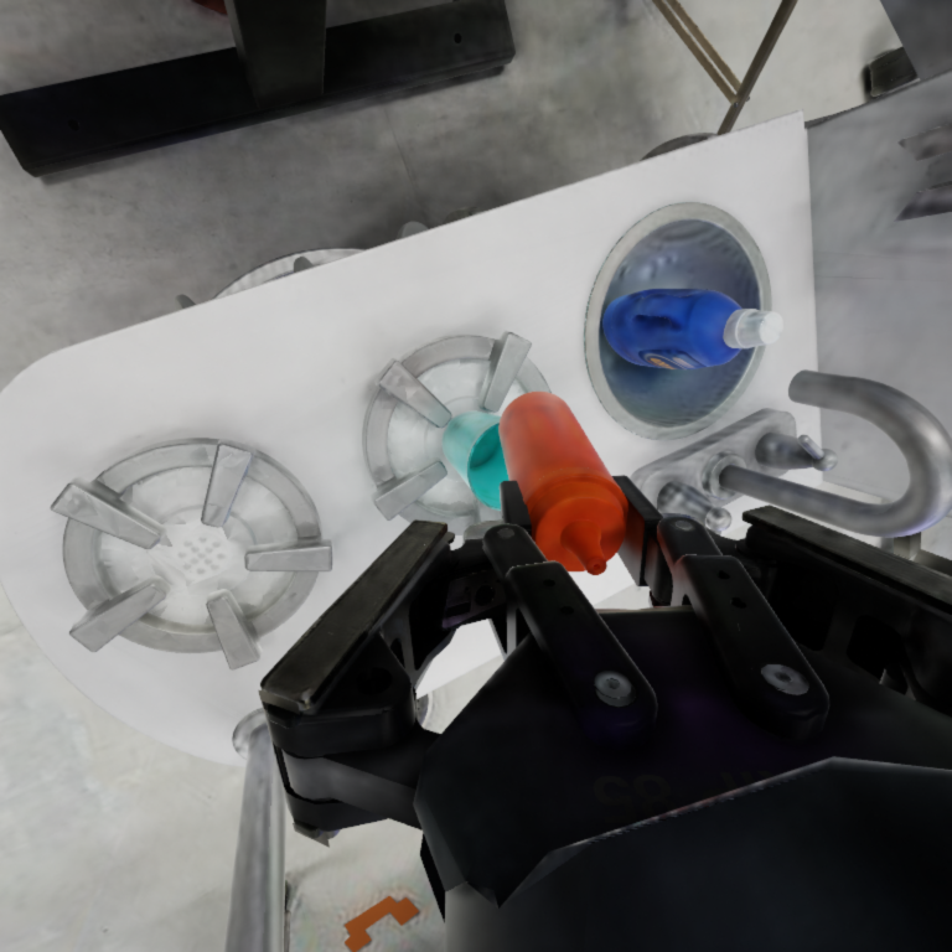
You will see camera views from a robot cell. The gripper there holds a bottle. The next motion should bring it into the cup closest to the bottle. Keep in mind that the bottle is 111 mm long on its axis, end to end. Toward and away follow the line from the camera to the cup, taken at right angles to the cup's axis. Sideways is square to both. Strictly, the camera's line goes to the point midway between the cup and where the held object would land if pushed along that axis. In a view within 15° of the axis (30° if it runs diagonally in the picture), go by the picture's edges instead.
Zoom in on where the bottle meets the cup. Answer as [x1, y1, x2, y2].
[320, 250, 760, 690]
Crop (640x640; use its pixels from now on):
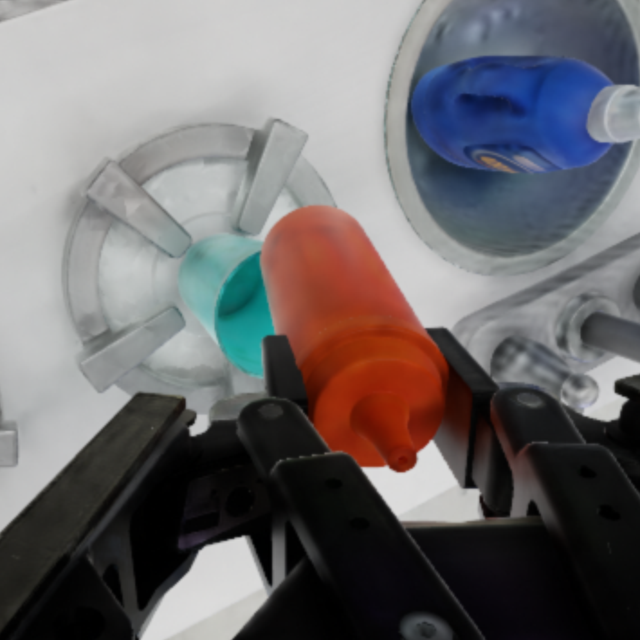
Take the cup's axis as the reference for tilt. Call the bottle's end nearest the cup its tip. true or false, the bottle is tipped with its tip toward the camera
false
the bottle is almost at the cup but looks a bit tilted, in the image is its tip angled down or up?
its tip is angled up.
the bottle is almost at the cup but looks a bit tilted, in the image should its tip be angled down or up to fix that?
its tip should be angled down.
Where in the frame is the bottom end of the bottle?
(314, 257)
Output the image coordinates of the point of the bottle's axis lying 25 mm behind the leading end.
(326, 285)
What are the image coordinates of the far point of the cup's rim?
(329, 339)
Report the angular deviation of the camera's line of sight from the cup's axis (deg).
27.7
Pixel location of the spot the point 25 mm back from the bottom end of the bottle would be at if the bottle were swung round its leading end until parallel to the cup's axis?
(351, 272)
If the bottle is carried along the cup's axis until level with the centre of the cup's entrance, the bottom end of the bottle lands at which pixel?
(294, 249)
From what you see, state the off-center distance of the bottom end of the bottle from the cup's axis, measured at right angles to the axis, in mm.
23.6
